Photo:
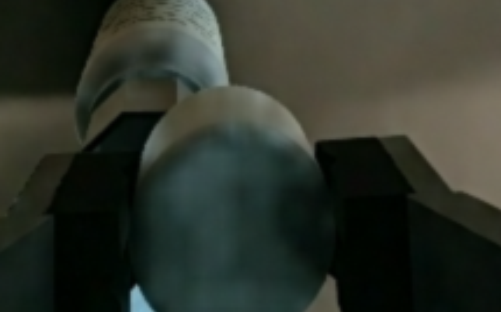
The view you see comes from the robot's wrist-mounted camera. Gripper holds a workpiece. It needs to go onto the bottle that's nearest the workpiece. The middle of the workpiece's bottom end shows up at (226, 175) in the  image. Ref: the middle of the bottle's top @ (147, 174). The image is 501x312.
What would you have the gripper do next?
Swing the workpiece's rear end 9° away from the viewer, pivoting on its leading end. Shift the workpiece 1.3 cm to the left. Then push it straight on.

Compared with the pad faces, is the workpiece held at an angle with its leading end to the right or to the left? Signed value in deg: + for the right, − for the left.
-2

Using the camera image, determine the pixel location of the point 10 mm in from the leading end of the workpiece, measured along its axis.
(231, 215)

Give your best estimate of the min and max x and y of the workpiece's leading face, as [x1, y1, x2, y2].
[138, 84, 312, 269]

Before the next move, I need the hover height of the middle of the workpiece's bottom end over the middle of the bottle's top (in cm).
0.3 cm

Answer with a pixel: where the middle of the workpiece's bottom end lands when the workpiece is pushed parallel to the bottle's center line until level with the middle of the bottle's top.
(225, 162)

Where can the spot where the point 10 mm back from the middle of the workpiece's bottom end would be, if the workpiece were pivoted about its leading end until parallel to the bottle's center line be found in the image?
(233, 226)

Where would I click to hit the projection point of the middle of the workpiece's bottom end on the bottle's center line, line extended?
(146, 187)
